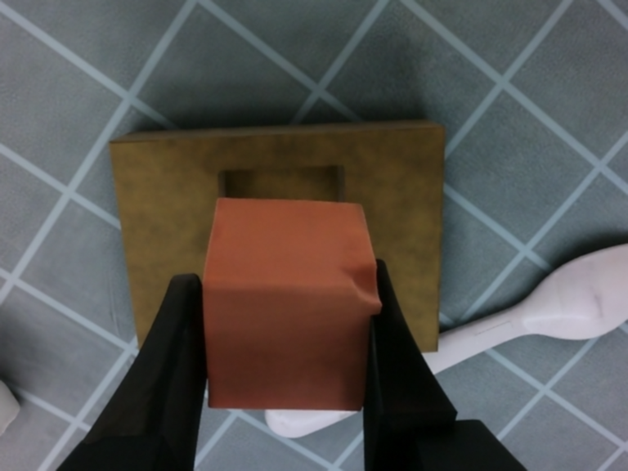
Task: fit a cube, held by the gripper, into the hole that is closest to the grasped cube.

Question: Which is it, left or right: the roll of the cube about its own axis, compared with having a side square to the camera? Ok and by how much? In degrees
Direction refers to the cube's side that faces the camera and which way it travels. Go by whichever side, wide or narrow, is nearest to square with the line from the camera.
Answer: 3.8° right
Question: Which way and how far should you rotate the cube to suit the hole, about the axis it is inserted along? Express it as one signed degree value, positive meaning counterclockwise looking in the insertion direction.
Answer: +6.3°
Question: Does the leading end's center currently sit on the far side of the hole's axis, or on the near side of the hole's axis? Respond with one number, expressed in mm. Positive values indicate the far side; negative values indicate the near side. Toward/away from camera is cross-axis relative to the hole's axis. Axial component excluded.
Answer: 0
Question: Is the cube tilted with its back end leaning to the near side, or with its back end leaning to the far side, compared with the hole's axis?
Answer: far side
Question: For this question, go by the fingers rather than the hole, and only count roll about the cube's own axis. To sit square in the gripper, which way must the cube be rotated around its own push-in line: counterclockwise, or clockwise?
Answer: It must be rotated counterclockwise, by 6.2 degrees.
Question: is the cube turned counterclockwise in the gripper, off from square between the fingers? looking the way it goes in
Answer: no
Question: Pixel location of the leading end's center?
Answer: [284, 258]
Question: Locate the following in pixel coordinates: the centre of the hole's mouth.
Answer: [283, 228]
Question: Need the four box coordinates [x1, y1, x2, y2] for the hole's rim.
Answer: [214, 164, 347, 289]
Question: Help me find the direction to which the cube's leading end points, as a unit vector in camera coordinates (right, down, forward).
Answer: [-0.05, -0.54, 0.84]
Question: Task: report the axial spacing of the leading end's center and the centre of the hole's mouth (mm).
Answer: 27
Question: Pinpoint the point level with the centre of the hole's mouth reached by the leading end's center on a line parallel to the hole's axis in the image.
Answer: [283, 229]
